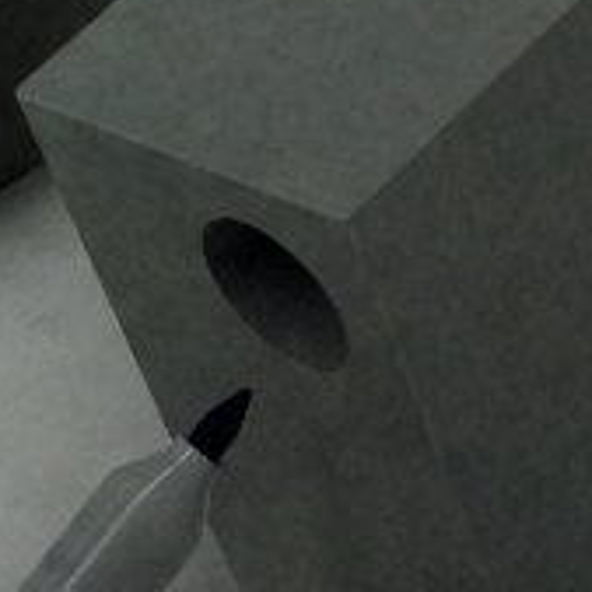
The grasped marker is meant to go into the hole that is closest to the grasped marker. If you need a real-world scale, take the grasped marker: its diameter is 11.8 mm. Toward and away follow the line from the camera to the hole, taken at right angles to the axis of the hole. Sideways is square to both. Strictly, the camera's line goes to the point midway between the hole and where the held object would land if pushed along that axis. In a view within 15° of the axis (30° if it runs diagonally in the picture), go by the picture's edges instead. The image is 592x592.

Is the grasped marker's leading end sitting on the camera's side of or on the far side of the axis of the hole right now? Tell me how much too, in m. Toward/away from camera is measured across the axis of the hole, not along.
0.008 m to the far side

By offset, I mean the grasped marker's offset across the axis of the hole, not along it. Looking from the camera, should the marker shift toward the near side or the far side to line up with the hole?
Near side

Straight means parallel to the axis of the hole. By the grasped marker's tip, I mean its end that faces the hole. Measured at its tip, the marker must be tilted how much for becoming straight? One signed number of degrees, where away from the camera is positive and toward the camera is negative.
+31.9°

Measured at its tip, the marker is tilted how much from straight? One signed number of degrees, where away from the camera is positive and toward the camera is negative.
-31.9°

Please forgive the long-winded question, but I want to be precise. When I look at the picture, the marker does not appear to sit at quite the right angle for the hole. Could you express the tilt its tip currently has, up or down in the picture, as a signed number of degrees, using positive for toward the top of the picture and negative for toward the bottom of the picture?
+7.8°

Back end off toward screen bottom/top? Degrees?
Toward screen bottom, 7.8°

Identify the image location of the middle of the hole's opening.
(274, 295)

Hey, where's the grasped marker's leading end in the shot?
(250, 388)

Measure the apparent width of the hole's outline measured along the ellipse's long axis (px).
197

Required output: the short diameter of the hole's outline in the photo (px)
81

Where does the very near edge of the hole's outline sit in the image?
(304, 266)

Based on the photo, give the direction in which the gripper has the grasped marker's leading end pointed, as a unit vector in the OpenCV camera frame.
[0.61, -0.79, -0.09]

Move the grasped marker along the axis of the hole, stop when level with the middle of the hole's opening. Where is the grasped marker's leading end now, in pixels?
(283, 357)

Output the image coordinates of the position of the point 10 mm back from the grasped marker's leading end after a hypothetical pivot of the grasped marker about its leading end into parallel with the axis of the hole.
(174, 461)
